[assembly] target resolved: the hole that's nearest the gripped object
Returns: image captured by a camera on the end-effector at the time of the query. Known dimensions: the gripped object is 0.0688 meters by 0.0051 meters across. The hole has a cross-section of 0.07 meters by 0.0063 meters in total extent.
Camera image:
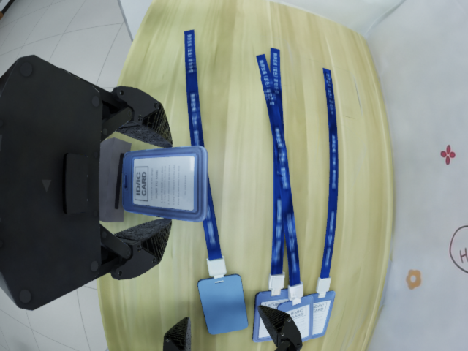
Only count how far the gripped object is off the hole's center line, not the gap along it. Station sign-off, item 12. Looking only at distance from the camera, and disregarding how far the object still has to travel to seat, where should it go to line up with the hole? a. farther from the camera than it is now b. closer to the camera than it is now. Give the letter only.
a
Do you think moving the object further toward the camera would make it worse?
Yes
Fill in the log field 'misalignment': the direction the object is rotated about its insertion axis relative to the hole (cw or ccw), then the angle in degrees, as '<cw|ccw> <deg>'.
ccw 7
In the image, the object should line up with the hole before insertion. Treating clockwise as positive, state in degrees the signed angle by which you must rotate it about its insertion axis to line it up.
+7°
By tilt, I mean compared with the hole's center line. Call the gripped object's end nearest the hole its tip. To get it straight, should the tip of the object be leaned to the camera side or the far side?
Lean it 4° to the far side.
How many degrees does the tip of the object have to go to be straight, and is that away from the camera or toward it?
4°, away from the camera
